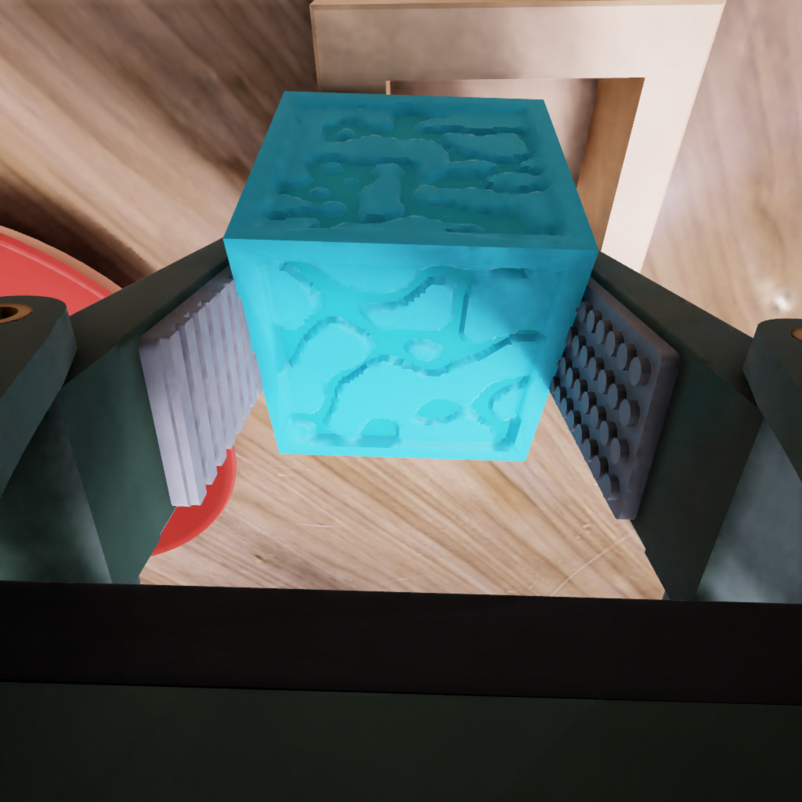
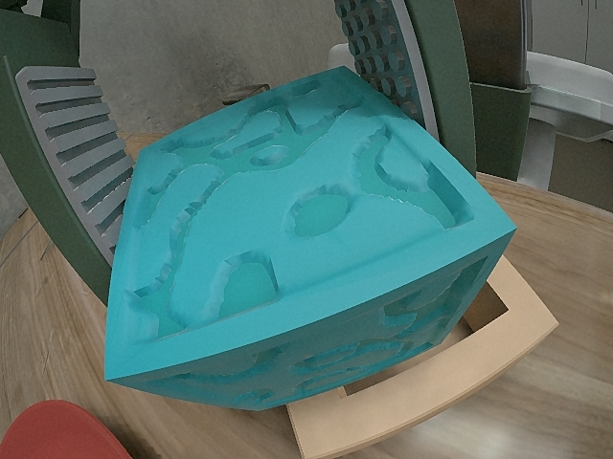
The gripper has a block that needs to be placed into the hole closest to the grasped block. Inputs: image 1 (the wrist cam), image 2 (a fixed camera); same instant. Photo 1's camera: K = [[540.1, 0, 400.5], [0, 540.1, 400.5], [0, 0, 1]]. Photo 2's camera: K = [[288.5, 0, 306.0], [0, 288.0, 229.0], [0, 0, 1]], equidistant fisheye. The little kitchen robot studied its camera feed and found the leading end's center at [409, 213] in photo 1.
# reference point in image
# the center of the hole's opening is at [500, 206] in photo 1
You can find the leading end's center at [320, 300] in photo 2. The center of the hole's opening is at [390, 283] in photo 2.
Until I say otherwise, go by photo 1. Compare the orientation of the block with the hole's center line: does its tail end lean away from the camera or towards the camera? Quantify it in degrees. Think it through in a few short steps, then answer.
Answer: Leading end at [409, 213]
50 mm back along its center line: [405, 373]
If it were straight, that would be at [410, 343]
The difference has a component of 30.4 px away from the camera
At about 4.9 px/mm, that's 30.4 / 4.9 = 6.2 mm
Its tail end leans asin(6.2 / 50) = 7° that way, so its leading end points towards the camera
Answer: 7° away
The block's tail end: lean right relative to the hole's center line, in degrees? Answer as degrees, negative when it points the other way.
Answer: -2
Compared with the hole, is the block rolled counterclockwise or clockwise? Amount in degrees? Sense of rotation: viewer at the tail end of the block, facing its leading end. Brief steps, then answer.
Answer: Across its leading end, its midline runs from [300, 210] to [519, 217]
Matched to the hole, that would run from [300, 213] to [519, 213]
So it's rolled about 2° clockwise
Answer: 2° clockwise
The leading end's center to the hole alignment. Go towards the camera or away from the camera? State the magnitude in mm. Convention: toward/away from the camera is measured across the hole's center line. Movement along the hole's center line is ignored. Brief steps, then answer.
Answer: Photo 1: leading end at [409, 213], hole at [500, 206]
Photo 2: leading end at [320, 300], hole at [390, 283]
Let g be the gap along the axis, d the offset away from photo 1's camera, and s the offset to the right in photo 1
s ≈ -20.8 mm
In photo 1 it looks -6.0 mm out along the axis: 0.41 g + 0.9 d + 0.17 s = -6.0
In photo 2 it looks -3.8 mm out along the axis: 0.54 g - 0.68 d + 0.5 s = -3.8
Solving: g = 5.6 mm, d = -5.3 mm
Answer: 5.3 mm away
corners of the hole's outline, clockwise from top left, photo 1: [385, 80], [645, 77], [588, 301], [391, 303]
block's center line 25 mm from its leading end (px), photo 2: [296, 255]
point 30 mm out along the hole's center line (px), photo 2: [385, 211]
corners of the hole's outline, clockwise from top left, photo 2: [288, 256], [418, 202], [509, 309], [340, 398]
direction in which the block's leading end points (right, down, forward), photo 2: [0.24, 0.58, 0.78]
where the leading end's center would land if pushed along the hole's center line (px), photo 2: [324, 309]
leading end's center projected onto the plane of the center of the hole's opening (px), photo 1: [409, 203]
